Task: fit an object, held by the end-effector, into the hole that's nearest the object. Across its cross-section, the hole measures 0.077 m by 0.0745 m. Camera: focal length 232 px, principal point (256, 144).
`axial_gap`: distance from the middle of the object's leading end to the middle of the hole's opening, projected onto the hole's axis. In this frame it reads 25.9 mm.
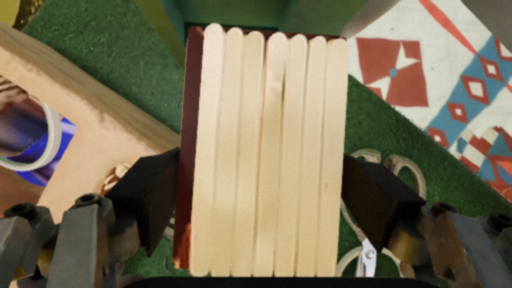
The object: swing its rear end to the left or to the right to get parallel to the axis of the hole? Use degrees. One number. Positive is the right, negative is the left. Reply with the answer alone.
1

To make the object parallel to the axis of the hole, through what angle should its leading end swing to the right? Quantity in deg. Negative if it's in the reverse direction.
-1

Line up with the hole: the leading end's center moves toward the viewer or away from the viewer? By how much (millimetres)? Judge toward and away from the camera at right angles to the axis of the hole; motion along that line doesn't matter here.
Away, 16.9 mm

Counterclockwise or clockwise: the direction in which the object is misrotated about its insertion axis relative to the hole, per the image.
counterclockwise

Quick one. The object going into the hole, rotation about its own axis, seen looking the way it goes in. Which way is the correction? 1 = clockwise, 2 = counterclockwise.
1

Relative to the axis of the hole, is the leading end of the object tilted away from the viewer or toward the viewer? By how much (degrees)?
Away, 1°

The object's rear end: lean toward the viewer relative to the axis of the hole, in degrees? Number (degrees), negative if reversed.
1
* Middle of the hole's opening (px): (231, 27)
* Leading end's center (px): (262, 58)
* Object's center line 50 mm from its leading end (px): (259, 141)
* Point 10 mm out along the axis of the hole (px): (231, 42)
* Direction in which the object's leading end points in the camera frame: [0.04, -1.00, 0.01]
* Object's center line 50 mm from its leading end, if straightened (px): (261, 141)
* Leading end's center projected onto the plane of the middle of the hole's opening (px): (263, 15)
